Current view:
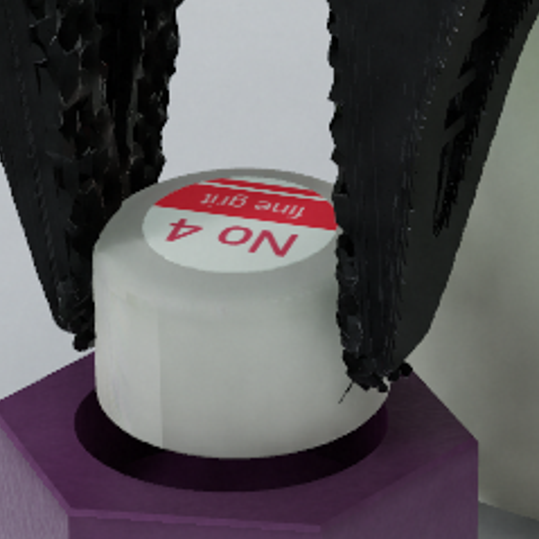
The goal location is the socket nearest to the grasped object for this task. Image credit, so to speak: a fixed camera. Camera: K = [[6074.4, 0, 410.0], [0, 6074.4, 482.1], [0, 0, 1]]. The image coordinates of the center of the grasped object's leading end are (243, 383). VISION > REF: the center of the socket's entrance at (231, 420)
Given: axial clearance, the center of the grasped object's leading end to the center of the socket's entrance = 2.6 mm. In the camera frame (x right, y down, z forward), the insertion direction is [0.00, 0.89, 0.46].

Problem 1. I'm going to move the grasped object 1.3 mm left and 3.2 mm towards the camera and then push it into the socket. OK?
Not yet. Tilt the grasped object's upper end 4 degrees away from the camera, pivoting on its bottom. Then make that move, and slide it straight in.
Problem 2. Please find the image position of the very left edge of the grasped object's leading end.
(96, 388)
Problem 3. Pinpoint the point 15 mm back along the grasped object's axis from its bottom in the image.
(238, 256)
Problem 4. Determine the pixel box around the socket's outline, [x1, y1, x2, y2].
[74, 351, 388, 492]
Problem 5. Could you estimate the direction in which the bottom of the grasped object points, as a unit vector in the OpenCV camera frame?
[0.02, 0.85, 0.52]
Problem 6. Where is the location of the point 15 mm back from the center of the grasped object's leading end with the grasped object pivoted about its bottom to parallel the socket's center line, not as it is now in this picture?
(242, 251)
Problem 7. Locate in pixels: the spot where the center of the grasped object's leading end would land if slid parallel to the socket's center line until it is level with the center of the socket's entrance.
(243, 406)
